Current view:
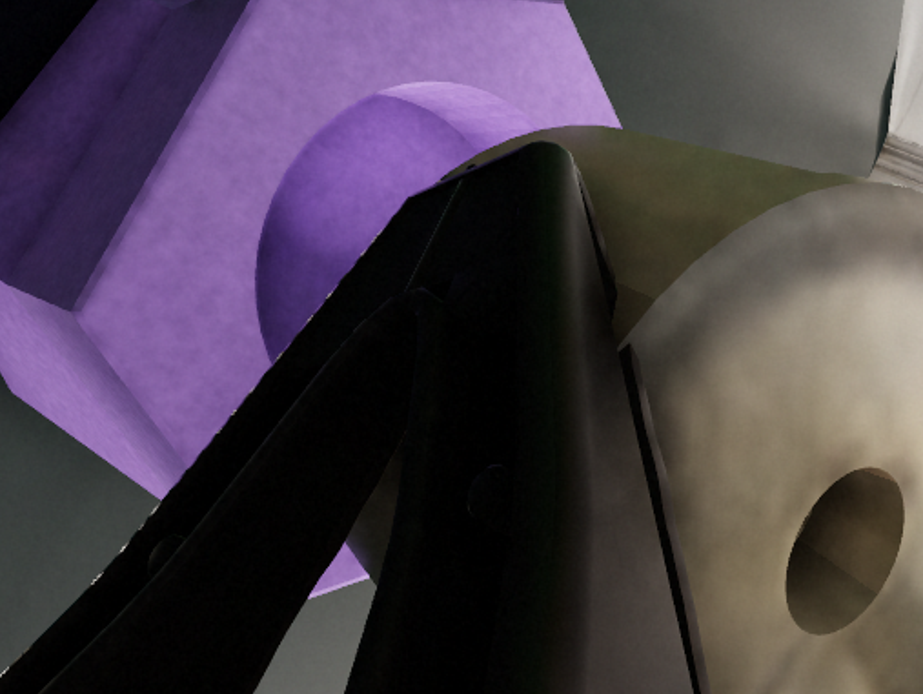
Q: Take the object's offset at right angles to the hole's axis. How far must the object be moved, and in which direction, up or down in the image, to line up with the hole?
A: 9.3 mm up

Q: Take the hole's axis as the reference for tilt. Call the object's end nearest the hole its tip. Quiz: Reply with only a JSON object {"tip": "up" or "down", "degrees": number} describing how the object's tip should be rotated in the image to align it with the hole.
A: {"tip": "down", "degrees": 11}

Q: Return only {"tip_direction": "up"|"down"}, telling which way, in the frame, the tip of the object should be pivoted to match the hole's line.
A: {"tip_direction": "down"}

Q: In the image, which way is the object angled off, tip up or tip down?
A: Tip up

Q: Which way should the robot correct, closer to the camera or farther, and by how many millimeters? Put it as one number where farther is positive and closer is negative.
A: +7.0 mm

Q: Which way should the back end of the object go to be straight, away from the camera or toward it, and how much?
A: Away from the camera, 3 degrees.

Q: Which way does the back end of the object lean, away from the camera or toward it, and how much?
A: Toward the camera, 3 degrees.

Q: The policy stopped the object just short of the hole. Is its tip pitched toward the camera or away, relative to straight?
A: Its tip is pitched away from the camera.
